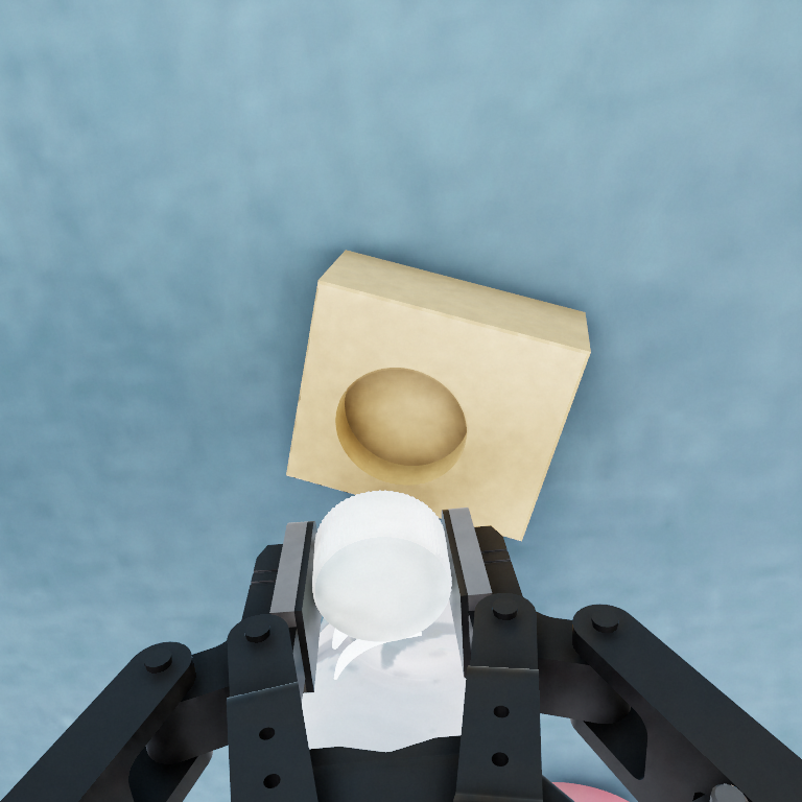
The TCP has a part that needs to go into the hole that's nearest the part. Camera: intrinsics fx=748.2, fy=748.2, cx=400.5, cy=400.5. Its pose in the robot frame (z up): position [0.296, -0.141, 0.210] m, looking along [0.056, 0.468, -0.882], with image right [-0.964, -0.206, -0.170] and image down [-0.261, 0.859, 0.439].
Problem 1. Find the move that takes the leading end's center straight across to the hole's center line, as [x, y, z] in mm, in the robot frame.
[3.8, -15.8, 0.0]
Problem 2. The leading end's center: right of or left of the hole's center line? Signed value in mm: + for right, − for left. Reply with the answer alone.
4.9
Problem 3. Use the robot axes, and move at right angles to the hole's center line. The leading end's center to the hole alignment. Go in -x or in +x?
+x
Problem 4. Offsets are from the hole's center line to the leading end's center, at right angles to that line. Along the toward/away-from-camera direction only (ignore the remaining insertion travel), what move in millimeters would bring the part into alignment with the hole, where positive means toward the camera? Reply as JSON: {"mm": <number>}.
{"mm": 15.4}
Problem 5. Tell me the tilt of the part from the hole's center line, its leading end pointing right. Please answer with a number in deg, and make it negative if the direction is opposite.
-12
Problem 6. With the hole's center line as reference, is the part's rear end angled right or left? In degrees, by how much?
Right, 12 degrees
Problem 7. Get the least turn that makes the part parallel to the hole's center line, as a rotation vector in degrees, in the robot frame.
[-2, 12, 0]
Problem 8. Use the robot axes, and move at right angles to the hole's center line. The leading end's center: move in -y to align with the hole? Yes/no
Yes
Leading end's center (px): x=380, y=544
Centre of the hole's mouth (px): x=400, y=428
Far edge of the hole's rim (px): x=382, y=481
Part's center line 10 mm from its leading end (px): x=381, y=570
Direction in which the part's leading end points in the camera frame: [-0.05, -0.45, 0.89]
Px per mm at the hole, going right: 3.6
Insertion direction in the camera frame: [0.17, -0.44, 0.88]
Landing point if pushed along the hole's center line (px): x=401, y=478
